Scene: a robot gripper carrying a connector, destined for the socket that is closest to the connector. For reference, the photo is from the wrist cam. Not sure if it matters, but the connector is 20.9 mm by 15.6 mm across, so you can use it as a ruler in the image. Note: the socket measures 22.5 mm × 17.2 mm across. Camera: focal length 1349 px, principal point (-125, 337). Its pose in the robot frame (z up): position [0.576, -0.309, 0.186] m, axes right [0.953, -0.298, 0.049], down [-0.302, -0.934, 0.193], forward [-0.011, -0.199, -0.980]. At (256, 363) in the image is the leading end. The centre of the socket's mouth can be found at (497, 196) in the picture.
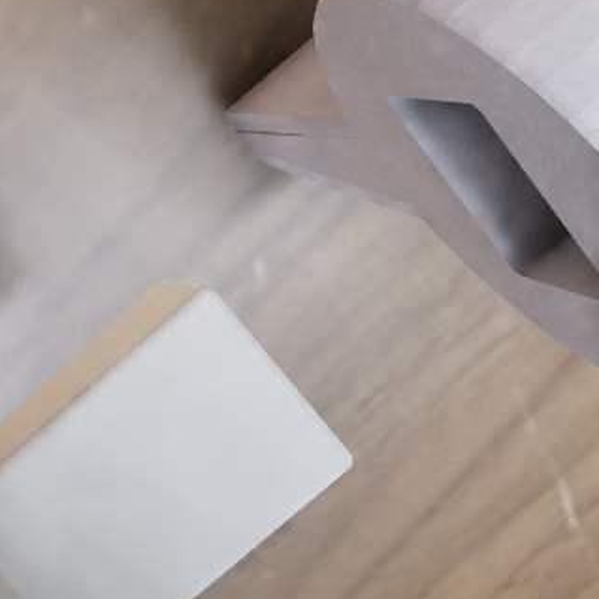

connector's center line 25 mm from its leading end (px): (52, 541)
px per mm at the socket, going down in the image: 11.6
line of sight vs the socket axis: 73°
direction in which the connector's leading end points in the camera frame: [0.75, -0.66, -0.02]
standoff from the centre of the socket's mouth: 25.2 mm
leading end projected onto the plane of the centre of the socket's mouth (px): (473, 183)

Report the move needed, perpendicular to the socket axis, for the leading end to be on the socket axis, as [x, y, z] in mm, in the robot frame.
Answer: [0.5, -1.1, 3.0]

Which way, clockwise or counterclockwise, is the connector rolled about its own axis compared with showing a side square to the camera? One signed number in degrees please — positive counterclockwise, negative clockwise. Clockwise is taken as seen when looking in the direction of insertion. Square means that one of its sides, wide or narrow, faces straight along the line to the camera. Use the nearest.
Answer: -17

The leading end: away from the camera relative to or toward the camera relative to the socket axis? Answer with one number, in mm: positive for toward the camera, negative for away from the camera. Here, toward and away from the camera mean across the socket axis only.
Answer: -2.3

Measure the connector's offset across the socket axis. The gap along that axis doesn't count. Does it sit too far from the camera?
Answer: Yes.

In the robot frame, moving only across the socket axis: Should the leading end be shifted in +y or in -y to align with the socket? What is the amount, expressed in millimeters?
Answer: -y, 1.1 mm

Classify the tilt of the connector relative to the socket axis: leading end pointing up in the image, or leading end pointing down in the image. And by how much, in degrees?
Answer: up, 1°

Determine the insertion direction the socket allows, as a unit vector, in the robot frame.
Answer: [0.92, 0.40, 0.00]

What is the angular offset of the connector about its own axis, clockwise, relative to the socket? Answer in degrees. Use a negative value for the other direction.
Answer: -7

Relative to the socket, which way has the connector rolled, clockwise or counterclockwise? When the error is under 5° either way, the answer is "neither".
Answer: counterclockwise

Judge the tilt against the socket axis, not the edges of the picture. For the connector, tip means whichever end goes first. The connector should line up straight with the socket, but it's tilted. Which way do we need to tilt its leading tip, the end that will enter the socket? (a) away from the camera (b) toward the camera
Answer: b

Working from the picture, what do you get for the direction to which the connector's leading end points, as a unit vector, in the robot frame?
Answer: [0.92, 0.40, -0.07]
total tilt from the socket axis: 4°
